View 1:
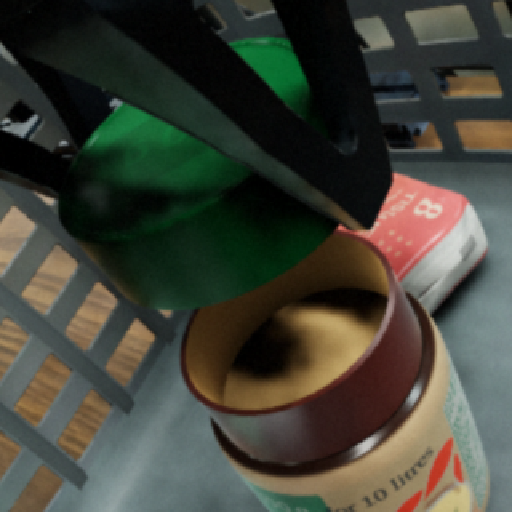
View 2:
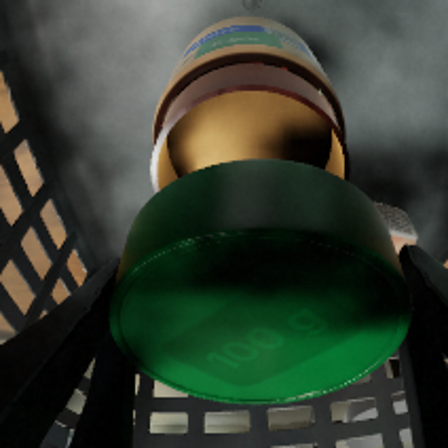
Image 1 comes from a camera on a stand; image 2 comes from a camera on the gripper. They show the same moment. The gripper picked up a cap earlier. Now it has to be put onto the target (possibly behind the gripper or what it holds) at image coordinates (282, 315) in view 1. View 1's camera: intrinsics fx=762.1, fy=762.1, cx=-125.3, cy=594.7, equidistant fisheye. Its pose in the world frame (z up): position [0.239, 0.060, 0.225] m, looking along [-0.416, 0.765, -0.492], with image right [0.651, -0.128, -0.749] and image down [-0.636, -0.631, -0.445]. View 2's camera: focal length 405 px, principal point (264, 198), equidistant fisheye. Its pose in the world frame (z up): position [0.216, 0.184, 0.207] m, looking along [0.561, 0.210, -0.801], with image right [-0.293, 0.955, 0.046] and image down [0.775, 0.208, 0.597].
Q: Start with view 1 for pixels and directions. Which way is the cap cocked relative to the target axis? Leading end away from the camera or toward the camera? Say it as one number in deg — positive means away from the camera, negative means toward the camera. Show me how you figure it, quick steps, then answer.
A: If it were straight, the cap would be seen about 61° from end-on
It's seen about 60° from end-on
Its tail end leans 61 - 60 = 1° toward the camera, so its leading end points away from the camera
Final answer: 1
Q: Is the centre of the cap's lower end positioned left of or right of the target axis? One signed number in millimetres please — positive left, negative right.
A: -6.3
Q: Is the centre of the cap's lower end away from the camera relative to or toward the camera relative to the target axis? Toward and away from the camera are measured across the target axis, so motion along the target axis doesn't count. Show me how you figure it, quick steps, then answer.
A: View 1: leading end at (231, 198), target at (282, 315)
View 2: leading end at (259, 274), target at (250, 179)
Let g be the gap along the axis, d the offset away from view 1's camera, and s the offset to the right in view 1
s ≈ 6.3 mm
In view 1 it looks 26.9 mm out along the axis: 0.79 g + 0.61 d - 0.01 s = 26.9
In view 2 it looks 1.2 mm across the axis (right is positive): 0.83 d - 0.56 s = 1.2
Solving: g = 29.7 mm, d = 5.7 mm
Final answer: Away
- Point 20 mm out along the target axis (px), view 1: (239, 255)
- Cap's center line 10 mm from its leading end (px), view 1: (206, 164)
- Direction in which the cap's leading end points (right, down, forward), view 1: [0.74, 0.44, 0.51]
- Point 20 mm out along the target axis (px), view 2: (252, 223)
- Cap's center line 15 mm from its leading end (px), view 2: (260, 323)
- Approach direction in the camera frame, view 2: [-0.05, -0.60, 0.80]
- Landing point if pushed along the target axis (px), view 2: (255, 202)
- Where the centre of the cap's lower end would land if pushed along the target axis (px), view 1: (294, 289)
